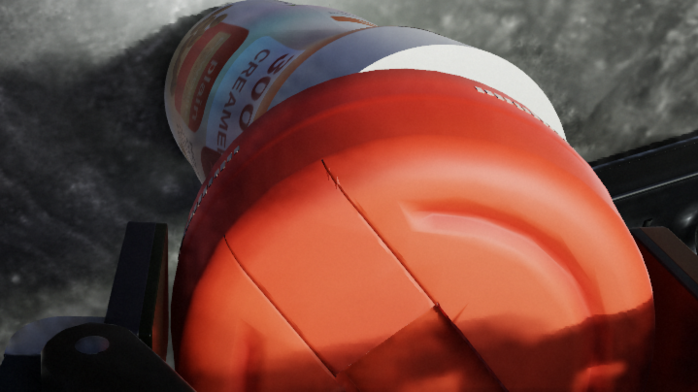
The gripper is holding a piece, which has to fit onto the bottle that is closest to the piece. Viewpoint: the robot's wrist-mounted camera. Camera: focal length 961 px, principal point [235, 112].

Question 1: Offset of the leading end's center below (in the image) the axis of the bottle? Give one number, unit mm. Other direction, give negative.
2.7
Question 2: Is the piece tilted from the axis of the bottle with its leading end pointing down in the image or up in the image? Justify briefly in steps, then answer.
Leading end at [385, 271]
30 mm back along its center line: [417, 370]
If it were straight, that would be at [462, 338]
The difference has a component of 31.5 px down in the image
At about 6.38 px/mm, that's 31.5 / 6.38 = 4.9 mm
Its back end leans asin(4.9 / 30) = 9° that way, so its leading end points up in the image
=> Up
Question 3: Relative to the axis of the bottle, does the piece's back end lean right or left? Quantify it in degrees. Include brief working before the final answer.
Leading end at [385, 271]
30 mm back along its center line: [417, 370]
If it were straight, that would be at [462, 338]
The difference has a component of 40.8 px left
At about 6.31 px/mm, that's 40.8 / 6.31 = 6.5 mm
Its back end leans asin(6.5 / 30) = 13° that way, so its leading end points right
=> Left, 13 degrees
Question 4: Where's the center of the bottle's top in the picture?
[431, 200]
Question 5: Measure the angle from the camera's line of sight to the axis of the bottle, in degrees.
29 degrees
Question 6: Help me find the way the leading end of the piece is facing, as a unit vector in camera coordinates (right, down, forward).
[-0.01, -0.33, 0.94]
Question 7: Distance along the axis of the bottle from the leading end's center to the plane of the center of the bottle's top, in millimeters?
33.0 mm
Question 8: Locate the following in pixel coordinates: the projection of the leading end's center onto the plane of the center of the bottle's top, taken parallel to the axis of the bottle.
[326, 219]
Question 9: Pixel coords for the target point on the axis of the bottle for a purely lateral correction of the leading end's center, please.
[508, 247]
